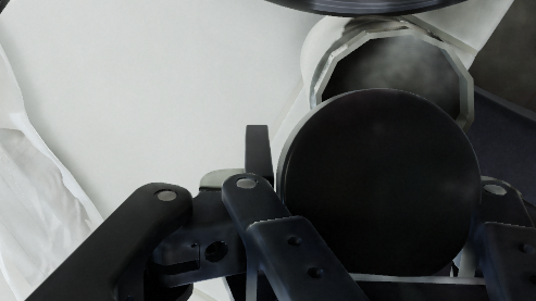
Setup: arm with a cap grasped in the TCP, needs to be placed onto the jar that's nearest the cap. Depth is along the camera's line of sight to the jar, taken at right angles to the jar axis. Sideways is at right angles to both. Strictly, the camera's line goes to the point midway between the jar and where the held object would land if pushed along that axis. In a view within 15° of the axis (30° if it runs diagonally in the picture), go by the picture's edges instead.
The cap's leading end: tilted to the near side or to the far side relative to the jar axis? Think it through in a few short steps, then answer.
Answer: Leading end at [368, 182]
10 mm back along its center line: [381, 189]
If it were straight, that would be at [375, 199]
The difference has a component of 5.7 px to the near side
At about 4.3 px/mm, that's 5.7 / 4.3 = 1.3 mm
Its back end leans asin(1.3 / 10) = 7° that way, so its leading end points to the far side
Final answer: far side
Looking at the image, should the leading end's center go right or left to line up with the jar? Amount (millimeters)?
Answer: right, 14.5 mm
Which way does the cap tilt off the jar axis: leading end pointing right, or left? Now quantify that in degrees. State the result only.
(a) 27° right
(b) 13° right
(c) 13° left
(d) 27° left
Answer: c
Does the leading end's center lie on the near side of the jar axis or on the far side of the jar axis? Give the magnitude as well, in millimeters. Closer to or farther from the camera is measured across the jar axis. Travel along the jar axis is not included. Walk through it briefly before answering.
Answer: Leading end at [368, 182], jar at [394, 106]
Gap along the axis ≈ 9.1 mm
Pushed straight on, it lands at [362, 169]
Its miss has a component of 40.9 px to the far side
Scale that way ≈ 3.82 px/mm
Offset = 40.9 / 3.82 = 10.7 mm
Final answer: far side, 10.7 mm
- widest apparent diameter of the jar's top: 162 px
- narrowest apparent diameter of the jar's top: 149 px
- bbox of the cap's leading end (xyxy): [275, 89, 461, 275]
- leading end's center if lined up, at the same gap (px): [402, 115]
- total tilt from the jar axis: 15°
